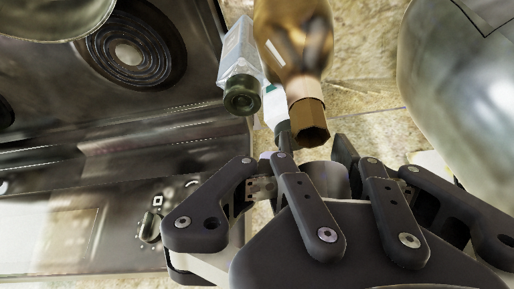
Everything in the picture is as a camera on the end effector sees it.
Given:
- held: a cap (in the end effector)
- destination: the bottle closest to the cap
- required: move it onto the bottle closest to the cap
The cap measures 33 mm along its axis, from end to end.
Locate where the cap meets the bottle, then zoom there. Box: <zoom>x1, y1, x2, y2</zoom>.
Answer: <zoom>260, 100, 390, 230</zoom>
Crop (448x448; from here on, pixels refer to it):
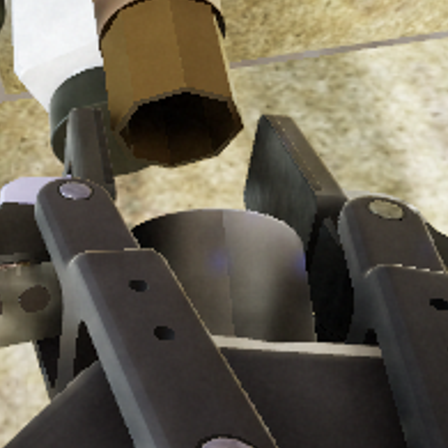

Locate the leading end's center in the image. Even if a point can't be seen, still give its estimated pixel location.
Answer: (205, 246)

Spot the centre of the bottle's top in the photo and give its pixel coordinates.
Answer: (178, 130)

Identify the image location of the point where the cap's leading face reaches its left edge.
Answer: (115, 251)

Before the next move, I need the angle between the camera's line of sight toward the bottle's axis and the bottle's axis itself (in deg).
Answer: 52 degrees

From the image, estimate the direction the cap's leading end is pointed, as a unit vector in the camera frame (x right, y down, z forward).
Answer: [0.06, -0.85, 0.52]

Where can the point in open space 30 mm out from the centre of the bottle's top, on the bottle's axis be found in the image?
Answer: (202, 264)

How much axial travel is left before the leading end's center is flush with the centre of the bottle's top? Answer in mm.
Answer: 29 mm

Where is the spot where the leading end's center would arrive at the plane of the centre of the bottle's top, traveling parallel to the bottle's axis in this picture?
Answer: (181, 116)

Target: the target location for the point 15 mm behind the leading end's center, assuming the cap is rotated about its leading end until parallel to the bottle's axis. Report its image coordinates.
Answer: (220, 327)

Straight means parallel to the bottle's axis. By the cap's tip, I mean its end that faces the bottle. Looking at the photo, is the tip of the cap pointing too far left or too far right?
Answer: It's pointing too far right.

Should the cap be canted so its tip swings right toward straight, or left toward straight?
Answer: Left

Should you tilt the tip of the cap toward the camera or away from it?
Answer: away

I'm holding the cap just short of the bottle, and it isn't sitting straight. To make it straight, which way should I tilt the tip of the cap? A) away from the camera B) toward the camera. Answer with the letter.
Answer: A

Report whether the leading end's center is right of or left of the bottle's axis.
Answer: Right

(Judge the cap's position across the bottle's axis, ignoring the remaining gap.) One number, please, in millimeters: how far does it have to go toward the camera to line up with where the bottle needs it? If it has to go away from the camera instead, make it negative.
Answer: -4 mm

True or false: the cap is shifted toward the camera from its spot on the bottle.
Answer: True
